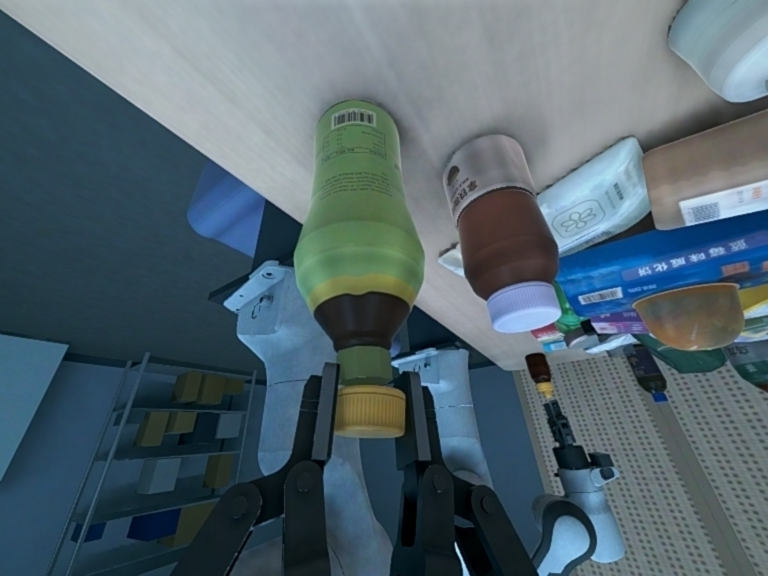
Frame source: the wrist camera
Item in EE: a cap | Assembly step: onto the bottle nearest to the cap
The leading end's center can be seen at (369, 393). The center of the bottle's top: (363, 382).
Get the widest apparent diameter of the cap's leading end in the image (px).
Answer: 71
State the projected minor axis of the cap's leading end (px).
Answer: 17
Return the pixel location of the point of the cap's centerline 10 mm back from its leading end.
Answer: (368, 417)
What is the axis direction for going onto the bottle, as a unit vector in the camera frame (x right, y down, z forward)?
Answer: [-0.06, -0.88, 0.48]
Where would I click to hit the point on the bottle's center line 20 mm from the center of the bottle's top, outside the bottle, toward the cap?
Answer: (364, 431)
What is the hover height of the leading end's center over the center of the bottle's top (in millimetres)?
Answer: 5.1
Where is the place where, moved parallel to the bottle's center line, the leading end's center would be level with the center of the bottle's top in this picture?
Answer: (369, 381)
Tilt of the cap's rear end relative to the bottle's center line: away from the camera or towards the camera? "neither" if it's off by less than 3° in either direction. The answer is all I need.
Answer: Towards
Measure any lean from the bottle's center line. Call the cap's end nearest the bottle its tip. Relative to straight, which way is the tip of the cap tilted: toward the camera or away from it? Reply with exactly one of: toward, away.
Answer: away
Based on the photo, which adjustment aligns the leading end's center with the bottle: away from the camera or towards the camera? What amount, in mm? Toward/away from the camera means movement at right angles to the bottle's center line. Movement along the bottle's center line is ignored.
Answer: Hard to tell from this view: somewhere between 9.0 mm towards and 2.0 mm away. A closer look or another angle would help.
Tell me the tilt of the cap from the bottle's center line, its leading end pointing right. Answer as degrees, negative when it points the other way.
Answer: 5
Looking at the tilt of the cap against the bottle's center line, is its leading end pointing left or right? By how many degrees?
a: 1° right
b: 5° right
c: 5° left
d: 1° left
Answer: b
